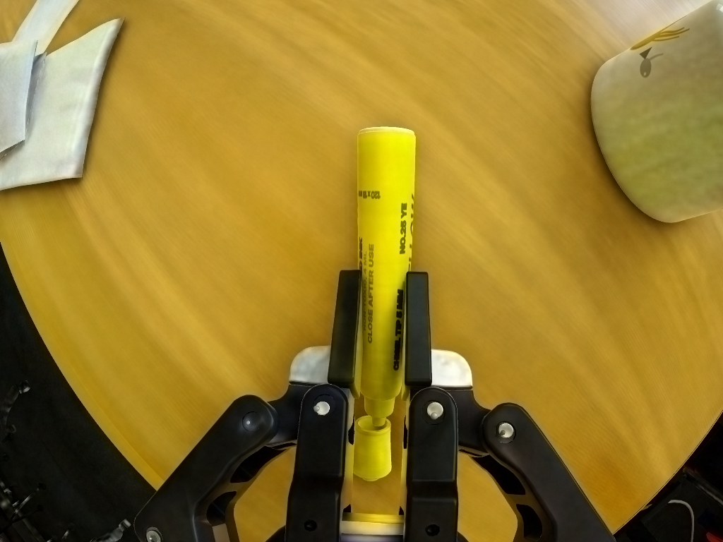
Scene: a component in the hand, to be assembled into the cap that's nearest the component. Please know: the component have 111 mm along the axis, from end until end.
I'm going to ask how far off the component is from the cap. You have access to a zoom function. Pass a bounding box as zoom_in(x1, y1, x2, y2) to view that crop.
zoom_in(310, 340, 430, 460)
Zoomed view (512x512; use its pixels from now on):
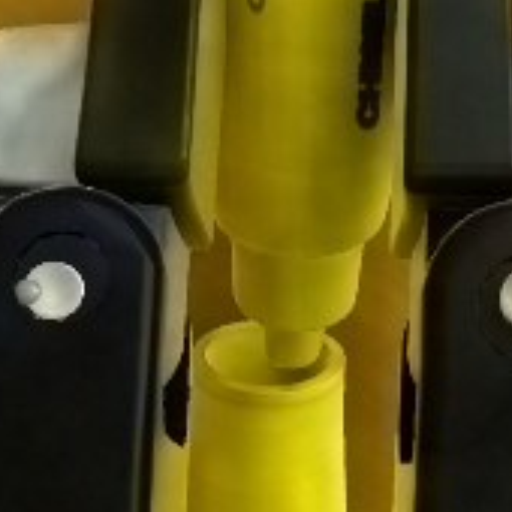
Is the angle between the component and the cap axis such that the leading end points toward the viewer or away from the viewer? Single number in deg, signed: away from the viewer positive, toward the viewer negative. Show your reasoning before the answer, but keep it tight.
If it were straight, the component would be seen about 60° from end-on
It's seen about 49° from end-on
Its back end leans 60 - 49 = 11° toward the viewer, so its leading end points away from the viewer
Answer: 11
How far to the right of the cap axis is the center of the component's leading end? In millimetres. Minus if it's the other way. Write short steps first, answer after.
Leading end at (291, 367), cap at (268, 354)
Gap along the axis ≈ 1.7 mm
Pushed straight in, it lands at (290, 381)
Its miss has a component of 23.5 px to the right
Scale that way ≈ 10.22 px/mm
Offset = 23.5 / 10.22 = 2.3 mm
Answer: 2.3
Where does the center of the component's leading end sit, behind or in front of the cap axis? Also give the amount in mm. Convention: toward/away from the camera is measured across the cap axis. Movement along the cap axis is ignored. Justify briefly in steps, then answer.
Leading end at (291, 367), cap at (268, 354)
Gap along the axis ≈ 1.7 mm
Pushed straight in, it lands at (290, 381)
Its miss has a component of 26.1 px toward the viewer
Scale that way ≈ 5.01 px/mm
Offset = 26.1 / 5.01 = 5.2 mm
Answer: 5.2 mm in front
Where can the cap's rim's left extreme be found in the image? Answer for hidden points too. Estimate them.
(205, 351)
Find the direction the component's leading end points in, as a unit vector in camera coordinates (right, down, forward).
[-0.01, 0.97, 0.25]
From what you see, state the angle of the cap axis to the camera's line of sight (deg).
60
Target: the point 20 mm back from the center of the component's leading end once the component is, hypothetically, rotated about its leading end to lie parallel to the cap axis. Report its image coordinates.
(300, 181)
